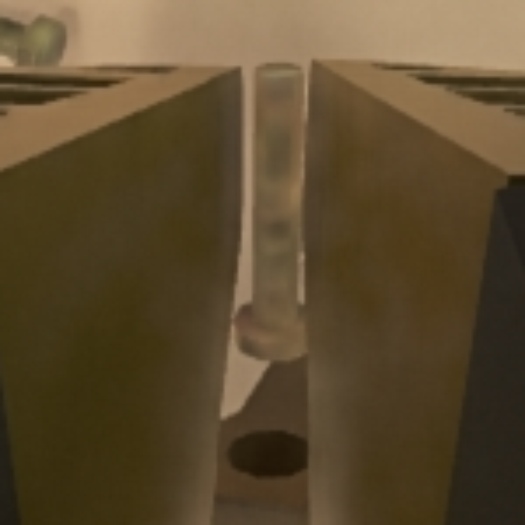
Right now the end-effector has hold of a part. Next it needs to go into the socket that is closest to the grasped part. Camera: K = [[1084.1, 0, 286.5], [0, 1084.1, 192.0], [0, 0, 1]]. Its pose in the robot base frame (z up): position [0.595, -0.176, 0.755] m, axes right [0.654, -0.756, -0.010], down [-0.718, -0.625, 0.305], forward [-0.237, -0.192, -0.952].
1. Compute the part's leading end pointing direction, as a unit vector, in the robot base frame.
[-0.77, -0.63, -0.14]
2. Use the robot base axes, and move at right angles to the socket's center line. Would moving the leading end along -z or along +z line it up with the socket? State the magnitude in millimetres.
+z, 1 mm
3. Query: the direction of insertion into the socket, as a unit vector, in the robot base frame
[-0.77, -0.63, 0.00]
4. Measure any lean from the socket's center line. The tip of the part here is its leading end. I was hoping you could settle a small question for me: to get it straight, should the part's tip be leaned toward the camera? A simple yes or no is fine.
Yes
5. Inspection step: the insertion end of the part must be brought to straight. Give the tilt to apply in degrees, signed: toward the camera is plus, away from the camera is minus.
8°
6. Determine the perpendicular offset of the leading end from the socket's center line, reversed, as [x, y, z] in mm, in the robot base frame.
[0.0, 0.1, 0.6]
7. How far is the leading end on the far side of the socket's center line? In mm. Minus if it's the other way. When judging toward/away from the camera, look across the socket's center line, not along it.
+1
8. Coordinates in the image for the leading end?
(274, 339)
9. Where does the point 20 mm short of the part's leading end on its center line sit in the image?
(279, 112)
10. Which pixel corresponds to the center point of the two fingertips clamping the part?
(279, 155)
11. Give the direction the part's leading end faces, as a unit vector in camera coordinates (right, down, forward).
[-0.02, 0.90, 0.43]
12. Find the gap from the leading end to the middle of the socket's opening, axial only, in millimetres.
10 mm
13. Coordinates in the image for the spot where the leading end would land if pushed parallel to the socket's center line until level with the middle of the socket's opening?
(271, 449)
